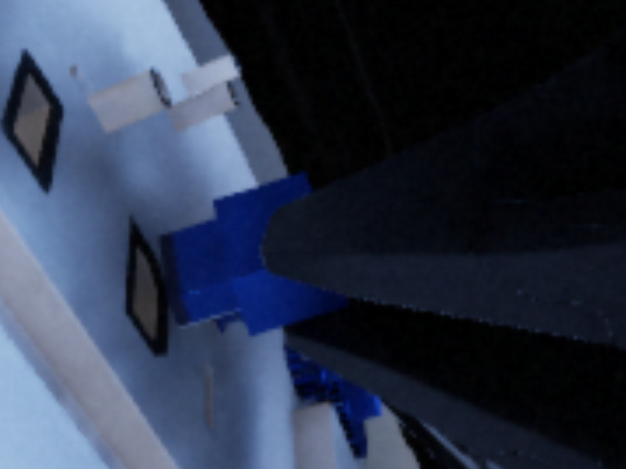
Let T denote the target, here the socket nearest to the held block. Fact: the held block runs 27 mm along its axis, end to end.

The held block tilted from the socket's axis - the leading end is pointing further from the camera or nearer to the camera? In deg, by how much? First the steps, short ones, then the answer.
If it were straight, the held block would be seen about 74° from end-on
It's seen about 83° from end-on
Its rear end leans 83 - 74 = 9° further from the camera, so its leading end points nearer to the camera
=> nearer, 9°
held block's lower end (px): (169, 284)
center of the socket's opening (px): (148, 292)
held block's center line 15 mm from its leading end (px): (257, 257)
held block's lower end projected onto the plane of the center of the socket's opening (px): (148, 292)
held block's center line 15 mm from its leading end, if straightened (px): (255, 255)
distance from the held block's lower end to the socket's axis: 0.3 mm
